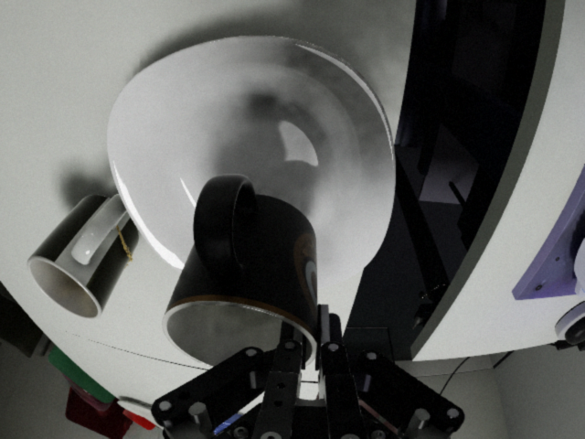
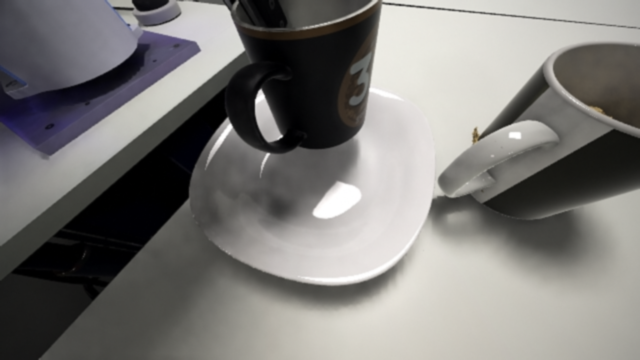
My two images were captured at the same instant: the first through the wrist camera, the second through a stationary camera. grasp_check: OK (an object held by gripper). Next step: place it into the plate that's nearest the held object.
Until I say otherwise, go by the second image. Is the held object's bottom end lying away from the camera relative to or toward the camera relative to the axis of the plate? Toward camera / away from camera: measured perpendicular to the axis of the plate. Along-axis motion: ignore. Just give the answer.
Away
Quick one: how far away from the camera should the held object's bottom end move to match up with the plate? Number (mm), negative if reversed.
-35
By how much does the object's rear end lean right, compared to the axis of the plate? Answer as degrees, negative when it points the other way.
-0.8
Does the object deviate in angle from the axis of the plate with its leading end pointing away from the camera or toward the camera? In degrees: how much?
Toward, 0.7°
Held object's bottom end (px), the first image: (258, 240)
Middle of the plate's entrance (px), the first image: (238, 200)
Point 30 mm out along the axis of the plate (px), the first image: (228, 227)
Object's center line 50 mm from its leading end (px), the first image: (248, 293)
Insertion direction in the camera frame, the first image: [0.08, -0.62, 0.78]
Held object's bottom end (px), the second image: (320, 116)
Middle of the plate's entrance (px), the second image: (316, 147)
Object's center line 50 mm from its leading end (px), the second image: (313, 63)
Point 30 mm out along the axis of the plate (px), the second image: (311, 122)
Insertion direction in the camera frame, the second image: [0.09, 0.49, 0.87]
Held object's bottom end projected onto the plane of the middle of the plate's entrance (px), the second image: (320, 119)
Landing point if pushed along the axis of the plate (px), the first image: (259, 237)
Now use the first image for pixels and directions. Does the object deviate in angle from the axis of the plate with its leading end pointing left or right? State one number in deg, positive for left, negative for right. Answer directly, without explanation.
1.0
